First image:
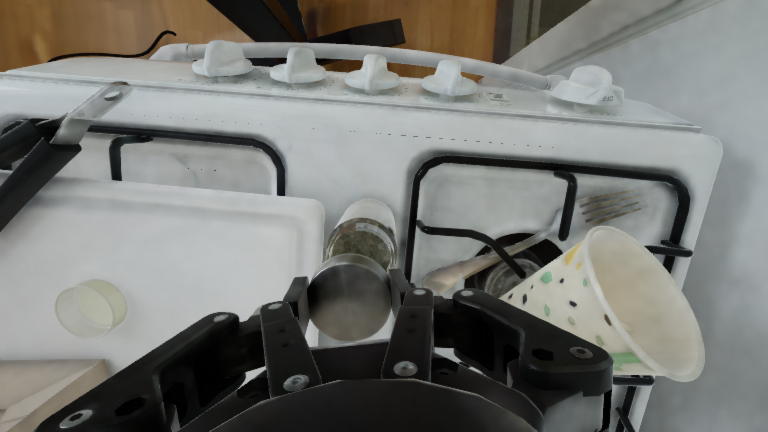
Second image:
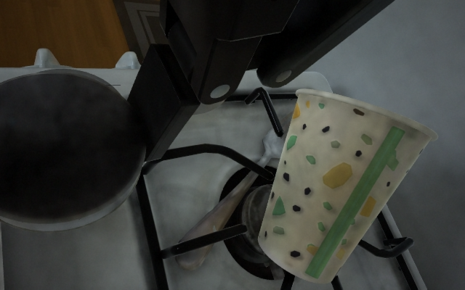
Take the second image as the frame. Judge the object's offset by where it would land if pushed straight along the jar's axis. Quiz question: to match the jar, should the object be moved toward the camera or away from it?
Away from it
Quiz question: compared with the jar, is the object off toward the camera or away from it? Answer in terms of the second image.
Toward it
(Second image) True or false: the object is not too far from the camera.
True
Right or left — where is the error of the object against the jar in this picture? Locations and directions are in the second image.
Left
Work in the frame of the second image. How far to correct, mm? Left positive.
-3.0 mm
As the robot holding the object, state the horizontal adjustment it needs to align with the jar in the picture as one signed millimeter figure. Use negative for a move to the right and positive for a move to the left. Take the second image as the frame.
-3.0 mm
